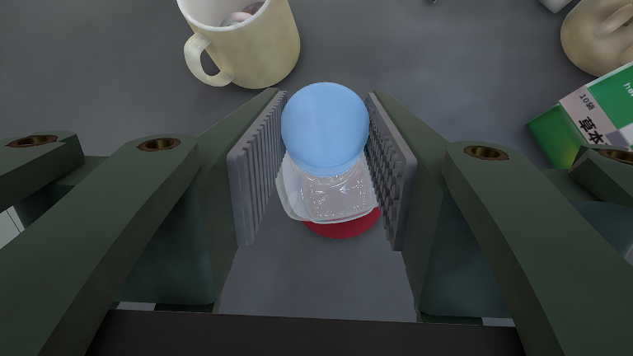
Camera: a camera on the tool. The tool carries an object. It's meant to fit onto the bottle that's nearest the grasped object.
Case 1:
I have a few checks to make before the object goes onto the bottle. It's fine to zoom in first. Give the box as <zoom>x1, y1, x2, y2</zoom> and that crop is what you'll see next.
<zoom>240, 80, 400, 240</zoom>
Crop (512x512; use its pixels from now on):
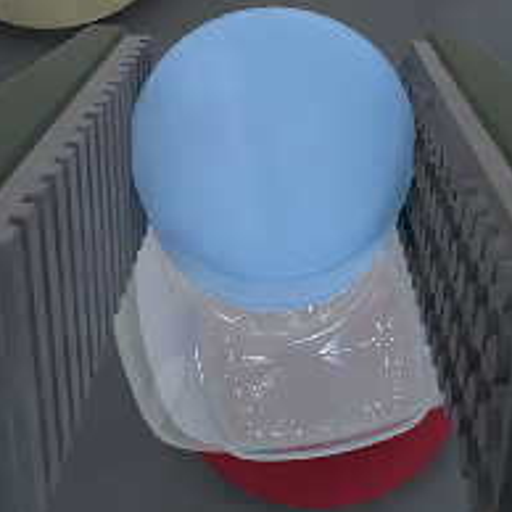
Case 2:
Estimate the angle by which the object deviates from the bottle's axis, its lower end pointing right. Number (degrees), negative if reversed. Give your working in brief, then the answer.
Lower end at [272, 189]
10 mm back along its center line: [272, 164]
If it were straight, that would be at [266, 164]
The difference has a component of 6.1 px right
At about 8.71 px/mm, that's 6.1 / 8.71 = 0.7 mm
Its upper end leans asin(0.7 / 10) = 4° that way, so its lower end points left
Answer: -4
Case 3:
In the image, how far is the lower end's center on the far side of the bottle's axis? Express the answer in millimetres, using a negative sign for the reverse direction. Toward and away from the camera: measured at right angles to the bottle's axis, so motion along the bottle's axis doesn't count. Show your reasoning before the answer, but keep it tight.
Lower end at [272, 189], bottle at [276, 231]
Gap along the axis ≈ 13.9 mm
Pushed straight on, it lands at [280, 218]
Its miss has a component of 11.5 px to the far side
Scale that way ≈ 6.97 px/mm
Offset = 11.5 / 6.97 = 1.6 mm
Answer: 1.6
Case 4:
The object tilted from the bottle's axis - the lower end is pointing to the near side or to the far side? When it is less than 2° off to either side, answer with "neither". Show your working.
Lower end at [272, 189]
10 mm back along its center line: [272, 164]
If it were straight, that would be at [266, 164]
The difference has a component of 1.6 px to the near side
At about 8.32 px/mm, that's 1.6 / 8.32 = 0.2 mm
Its upper end leans asin(0.2 / 10) = 1° that way, so its lower end points to the far side
Answer: neither
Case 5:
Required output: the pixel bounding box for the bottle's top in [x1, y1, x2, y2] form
[156, 115, 398, 351]
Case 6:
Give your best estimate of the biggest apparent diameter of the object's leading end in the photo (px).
252 px
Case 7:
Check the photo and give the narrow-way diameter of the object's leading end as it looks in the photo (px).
241 px
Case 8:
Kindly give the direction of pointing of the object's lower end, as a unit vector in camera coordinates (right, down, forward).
[0.03, 0.16, 0.99]
